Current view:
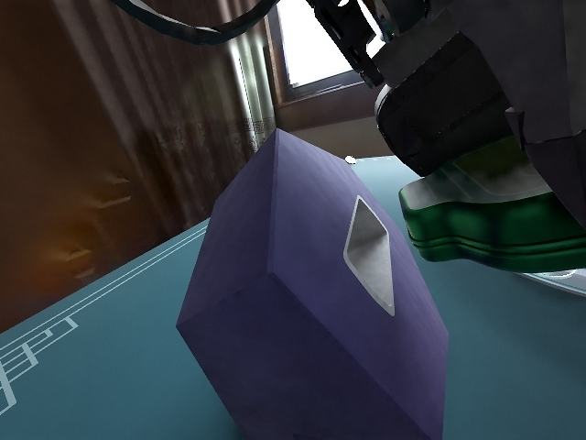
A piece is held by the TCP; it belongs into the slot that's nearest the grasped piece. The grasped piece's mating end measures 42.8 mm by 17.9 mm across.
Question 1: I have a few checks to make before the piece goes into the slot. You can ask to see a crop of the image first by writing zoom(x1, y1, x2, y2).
zoom(270, 80, 550, 360)
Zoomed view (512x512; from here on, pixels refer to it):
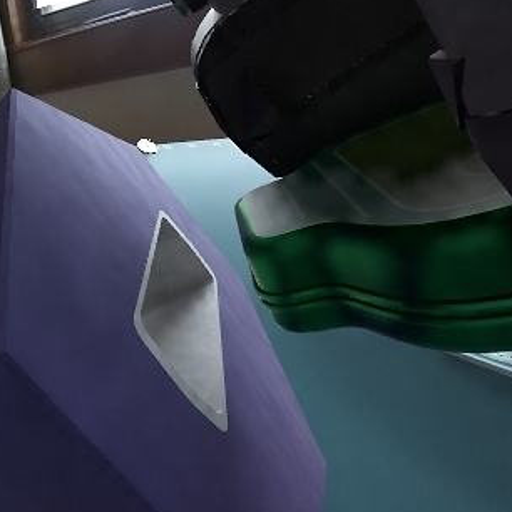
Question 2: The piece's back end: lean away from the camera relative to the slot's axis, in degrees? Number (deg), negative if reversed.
5.6
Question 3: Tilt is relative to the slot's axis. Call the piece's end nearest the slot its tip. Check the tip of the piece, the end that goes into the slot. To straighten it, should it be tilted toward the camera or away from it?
Away from it
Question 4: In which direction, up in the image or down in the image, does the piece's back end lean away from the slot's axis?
down
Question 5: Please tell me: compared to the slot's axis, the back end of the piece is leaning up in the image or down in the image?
down
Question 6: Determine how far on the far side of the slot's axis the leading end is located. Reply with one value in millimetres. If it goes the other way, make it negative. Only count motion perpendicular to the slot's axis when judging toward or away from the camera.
-0.9
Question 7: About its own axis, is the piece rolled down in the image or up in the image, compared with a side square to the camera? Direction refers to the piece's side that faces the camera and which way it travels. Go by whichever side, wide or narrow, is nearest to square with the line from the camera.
down
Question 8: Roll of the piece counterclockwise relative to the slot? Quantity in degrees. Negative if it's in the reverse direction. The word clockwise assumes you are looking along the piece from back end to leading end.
1.7
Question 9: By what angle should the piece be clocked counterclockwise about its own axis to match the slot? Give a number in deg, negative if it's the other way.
-1.7
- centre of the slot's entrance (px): (186,293)
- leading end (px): (247,263)
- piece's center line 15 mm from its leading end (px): (350,233)
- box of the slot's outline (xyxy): [137, 212, 223, 425]
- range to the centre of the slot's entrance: 7.9 cm
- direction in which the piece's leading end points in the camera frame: [-0.79, 0.32, 0.52]
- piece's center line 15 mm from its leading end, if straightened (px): (341,217)
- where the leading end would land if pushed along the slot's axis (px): (184,293)
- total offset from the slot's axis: 0.9 mm
